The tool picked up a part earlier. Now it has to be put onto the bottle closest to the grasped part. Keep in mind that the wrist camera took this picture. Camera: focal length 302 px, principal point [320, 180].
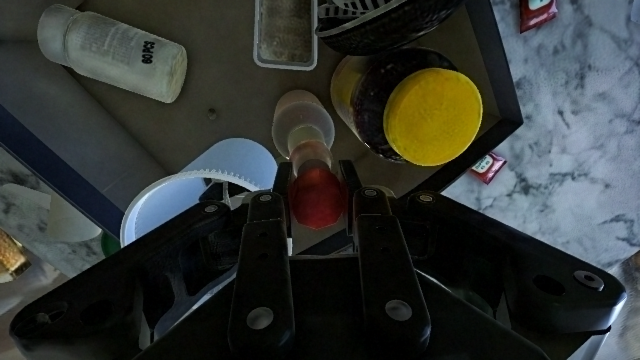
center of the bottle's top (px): [314, 175]
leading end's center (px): [316, 190]
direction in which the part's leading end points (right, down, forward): [-0.05, -0.51, 0.86]
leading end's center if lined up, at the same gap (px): [316, 185]
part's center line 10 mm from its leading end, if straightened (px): [318, 199]
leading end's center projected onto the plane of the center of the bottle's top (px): [313, 179]

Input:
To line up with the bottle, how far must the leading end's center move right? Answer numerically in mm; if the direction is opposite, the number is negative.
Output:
0.8

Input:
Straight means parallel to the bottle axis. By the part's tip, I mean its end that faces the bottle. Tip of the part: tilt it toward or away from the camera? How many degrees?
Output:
Away, 6°

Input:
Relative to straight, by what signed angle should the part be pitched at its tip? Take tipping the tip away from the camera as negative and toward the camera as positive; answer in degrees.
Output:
-6°

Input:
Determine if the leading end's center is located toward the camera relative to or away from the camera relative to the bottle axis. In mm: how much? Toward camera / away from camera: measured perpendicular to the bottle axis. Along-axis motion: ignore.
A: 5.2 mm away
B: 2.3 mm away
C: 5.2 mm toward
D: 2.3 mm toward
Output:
B
